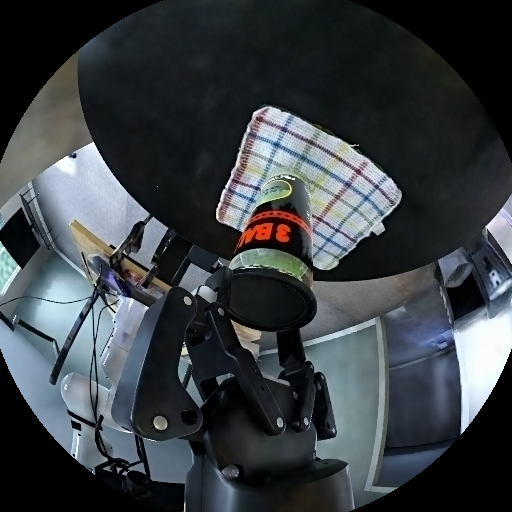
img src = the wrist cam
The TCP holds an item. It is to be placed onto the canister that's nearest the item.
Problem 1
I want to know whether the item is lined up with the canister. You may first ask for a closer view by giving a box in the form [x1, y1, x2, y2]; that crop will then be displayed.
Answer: [190, 180, 380, 370]
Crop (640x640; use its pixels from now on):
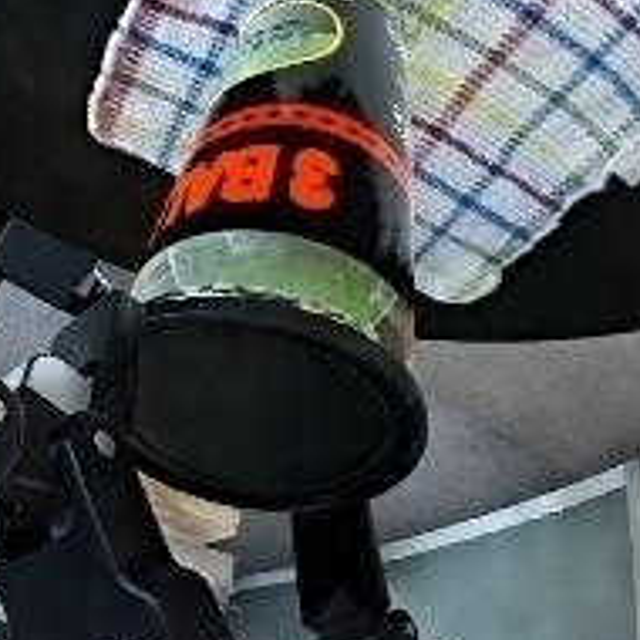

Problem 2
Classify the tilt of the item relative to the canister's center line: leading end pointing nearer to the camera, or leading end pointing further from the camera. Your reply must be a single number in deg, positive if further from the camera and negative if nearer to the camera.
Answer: 4
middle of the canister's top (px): (255, 399)
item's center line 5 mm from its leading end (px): (246, 434)
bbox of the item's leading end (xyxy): [82, 292, 427, 497]
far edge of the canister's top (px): (241, 464)
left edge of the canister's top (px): (102, 365)
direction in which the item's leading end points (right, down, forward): [0.20, -0.66, 0.72]
